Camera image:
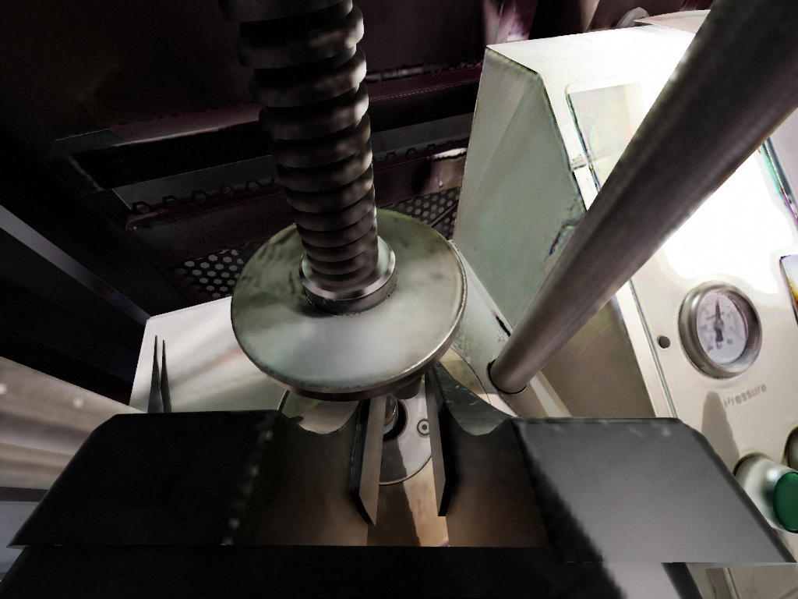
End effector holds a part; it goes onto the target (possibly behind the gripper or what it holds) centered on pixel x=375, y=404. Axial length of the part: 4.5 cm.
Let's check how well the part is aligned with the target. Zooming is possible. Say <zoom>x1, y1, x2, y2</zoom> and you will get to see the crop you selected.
<zoom>310, 290, 480, 460</zoom>
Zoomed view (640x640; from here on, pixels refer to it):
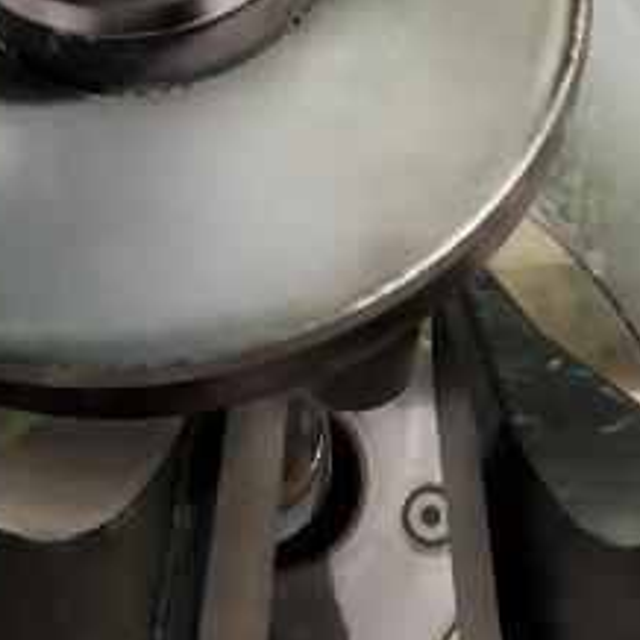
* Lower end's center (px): [354, 354]
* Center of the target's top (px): [245, 432]
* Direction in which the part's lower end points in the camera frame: [0.02, 0.69, 0.72]
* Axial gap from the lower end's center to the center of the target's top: 0.0110 m
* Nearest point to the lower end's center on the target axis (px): [238, 408]
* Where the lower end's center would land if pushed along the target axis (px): [354, 380]
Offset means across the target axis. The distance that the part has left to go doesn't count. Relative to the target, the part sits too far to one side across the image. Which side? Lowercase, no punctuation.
right
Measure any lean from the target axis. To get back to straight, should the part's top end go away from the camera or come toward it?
Toward
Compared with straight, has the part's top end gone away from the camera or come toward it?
Away
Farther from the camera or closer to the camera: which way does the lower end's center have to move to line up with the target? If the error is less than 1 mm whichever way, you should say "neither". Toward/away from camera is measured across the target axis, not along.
Closer
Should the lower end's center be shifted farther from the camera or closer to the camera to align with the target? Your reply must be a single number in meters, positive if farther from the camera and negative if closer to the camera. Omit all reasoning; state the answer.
-0.0052
